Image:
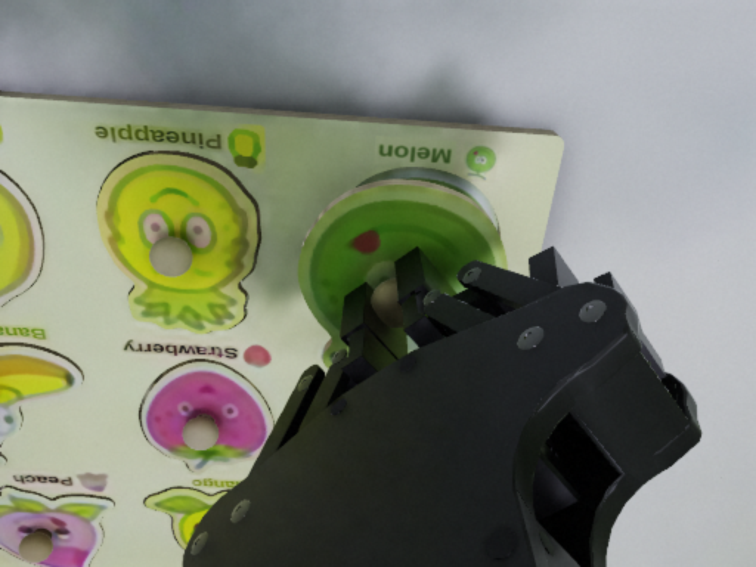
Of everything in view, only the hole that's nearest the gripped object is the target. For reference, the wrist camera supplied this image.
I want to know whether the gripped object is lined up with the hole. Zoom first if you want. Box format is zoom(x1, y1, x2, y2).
zoom(190, 10, 600, 420)
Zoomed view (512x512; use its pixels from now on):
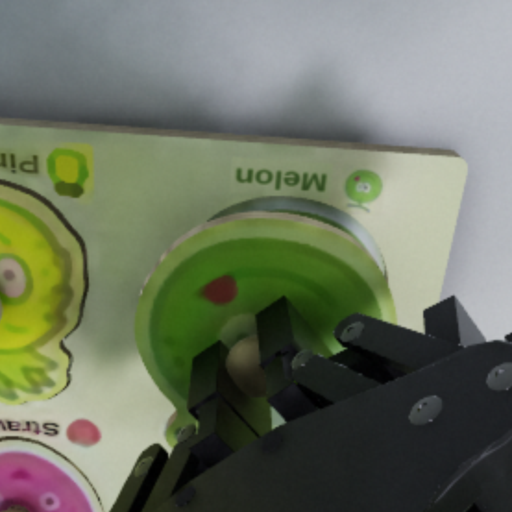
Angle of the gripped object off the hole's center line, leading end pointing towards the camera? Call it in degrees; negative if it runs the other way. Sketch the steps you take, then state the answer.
If it were straight, the gripped object would be seen about 29° from end-on
It's seen about 30° from end-on
Its rear end leans 30 - 29 = 1° away from the camera, so its leading end points towards the camera
So: 1
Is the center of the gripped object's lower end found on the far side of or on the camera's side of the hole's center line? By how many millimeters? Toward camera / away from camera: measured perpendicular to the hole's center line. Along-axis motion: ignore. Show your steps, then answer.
Leading end at (265, 353), hole at (279, 316)
Gap along the axis ≈ 35.1 mm
Pushed straight in, it lands at (259, 285)
Its miss has a component of 32.7 px towards the camera
Scale that way ≈ 3.5 px/mm
Offset = 32.7 / 3.5 = 9.3 mm
So: 9.3 mm to the camera's side
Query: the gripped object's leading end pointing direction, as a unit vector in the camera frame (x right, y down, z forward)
[0.00, -0.48, 0.87]
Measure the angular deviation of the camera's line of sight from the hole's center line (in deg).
27
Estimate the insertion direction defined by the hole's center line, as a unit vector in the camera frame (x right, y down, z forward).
[-0.01, -0.48, 0.88]
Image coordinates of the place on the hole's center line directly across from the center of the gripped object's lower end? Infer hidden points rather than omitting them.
(289, 387)
